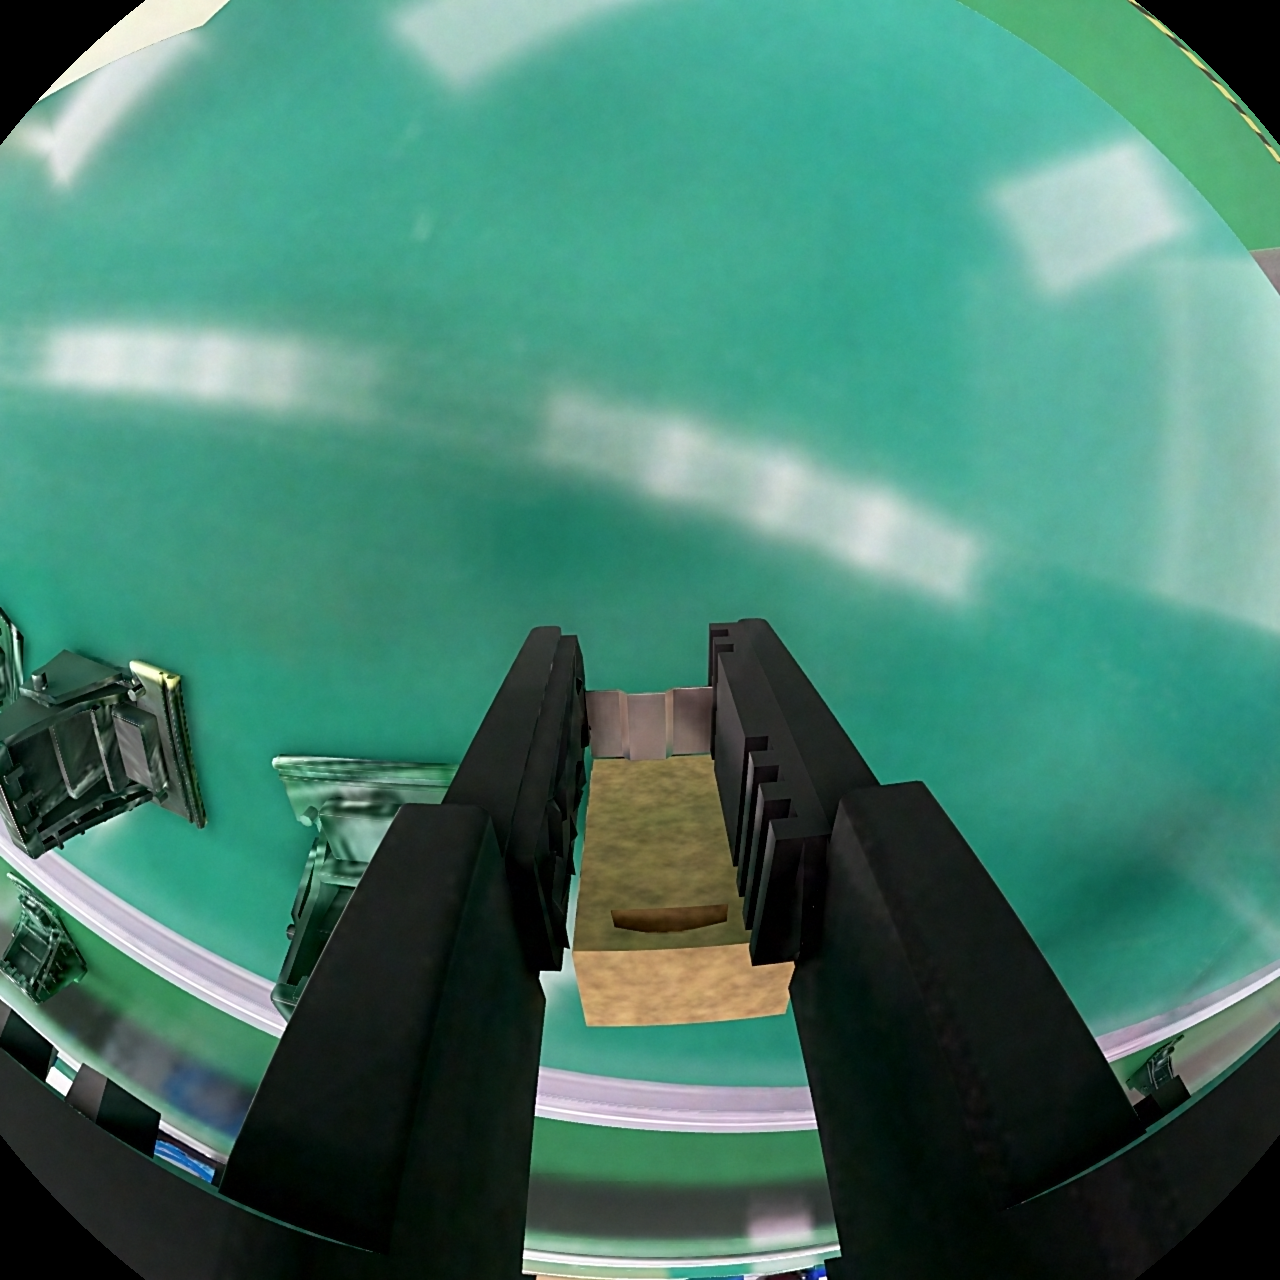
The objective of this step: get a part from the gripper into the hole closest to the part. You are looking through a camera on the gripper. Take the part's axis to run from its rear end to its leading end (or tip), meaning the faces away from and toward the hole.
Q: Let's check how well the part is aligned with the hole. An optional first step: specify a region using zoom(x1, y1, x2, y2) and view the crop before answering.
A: zoom(420, 570, 830, 980)
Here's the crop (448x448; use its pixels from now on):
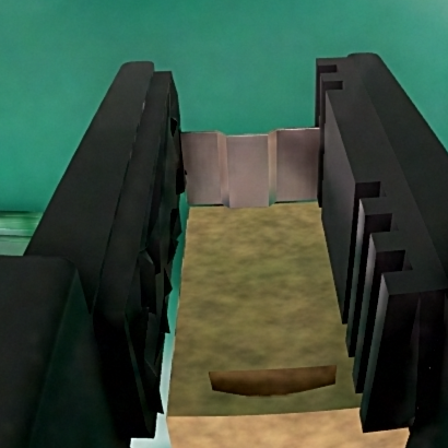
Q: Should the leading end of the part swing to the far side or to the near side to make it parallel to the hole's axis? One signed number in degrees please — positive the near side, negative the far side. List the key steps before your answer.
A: If it were straight, the part would be seen about 59° from end-on
It's seen about 51° from end-on
Its rear end leans 59 - 51 = 8° to the near side, so its leading end points to the far side
=> 8
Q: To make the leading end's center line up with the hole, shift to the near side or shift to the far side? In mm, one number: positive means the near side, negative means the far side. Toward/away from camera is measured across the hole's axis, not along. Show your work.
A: Leading end at [255, 199], hole at [273, 382]
Gap along the axis ≈ 33.1 mm
Pushed straight in, it lands at [260, 383]
Its miss has a component of 1.0 px to the near side
Scale that way ≈ 4.8 px/mm
Offset = 1.0 / 4.8 = 0.2 mm
=> -0.2
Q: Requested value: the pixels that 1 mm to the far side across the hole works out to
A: 4.8
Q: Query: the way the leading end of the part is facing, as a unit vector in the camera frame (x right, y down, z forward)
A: [0.03, 0.89, 0.46]
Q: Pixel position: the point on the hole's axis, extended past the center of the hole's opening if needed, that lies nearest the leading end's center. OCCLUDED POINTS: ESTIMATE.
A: [271, 198]
